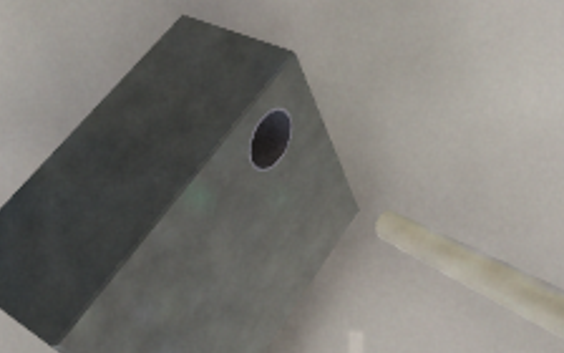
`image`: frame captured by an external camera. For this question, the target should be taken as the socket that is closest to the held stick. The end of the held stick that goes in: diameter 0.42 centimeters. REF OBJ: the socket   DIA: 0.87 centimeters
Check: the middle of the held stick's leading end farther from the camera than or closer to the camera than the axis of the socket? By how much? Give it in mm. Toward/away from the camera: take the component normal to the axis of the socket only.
closer, 6 mm

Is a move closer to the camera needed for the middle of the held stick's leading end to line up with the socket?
no

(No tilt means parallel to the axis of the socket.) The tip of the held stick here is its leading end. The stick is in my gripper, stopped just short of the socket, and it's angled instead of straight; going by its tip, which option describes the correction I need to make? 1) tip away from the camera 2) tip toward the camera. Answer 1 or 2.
2
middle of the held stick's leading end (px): [381, 221]
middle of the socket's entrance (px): [271, 139]
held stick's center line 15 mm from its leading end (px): [490, 276]
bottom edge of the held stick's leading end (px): [375, 235]
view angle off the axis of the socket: 55.6°
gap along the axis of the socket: 24 mm
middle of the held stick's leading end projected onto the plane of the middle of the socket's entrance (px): [235, 156]
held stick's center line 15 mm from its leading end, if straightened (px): [498, 273]
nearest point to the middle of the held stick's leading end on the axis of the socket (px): [413, 198]
